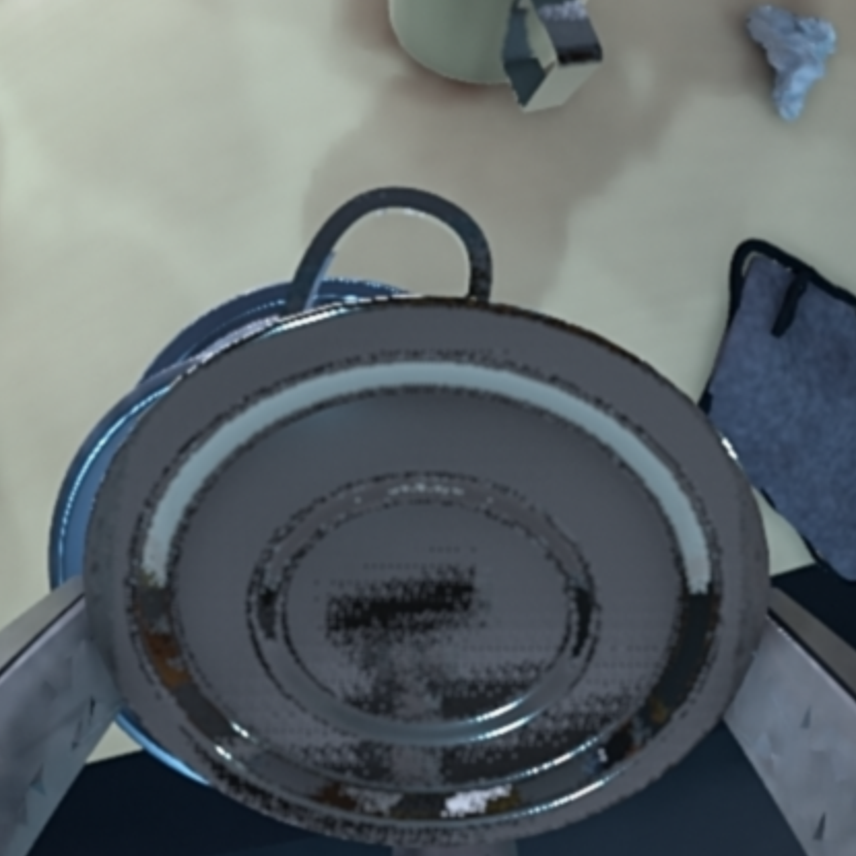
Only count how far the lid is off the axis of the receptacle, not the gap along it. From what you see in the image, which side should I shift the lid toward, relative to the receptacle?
The left

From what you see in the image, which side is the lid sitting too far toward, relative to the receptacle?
The right

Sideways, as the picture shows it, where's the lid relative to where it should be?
Too far right

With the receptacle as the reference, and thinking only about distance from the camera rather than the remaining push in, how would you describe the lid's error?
Closer to the camera than the target

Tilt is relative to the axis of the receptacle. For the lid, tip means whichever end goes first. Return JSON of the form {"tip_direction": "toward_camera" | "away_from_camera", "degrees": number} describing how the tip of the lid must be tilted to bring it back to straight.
{"tip_direction": "away_from_camera", "degrees": 13}

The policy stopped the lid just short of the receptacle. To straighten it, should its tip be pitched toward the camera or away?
Its tip should be pitched away from the camera.

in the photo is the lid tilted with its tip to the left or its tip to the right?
left
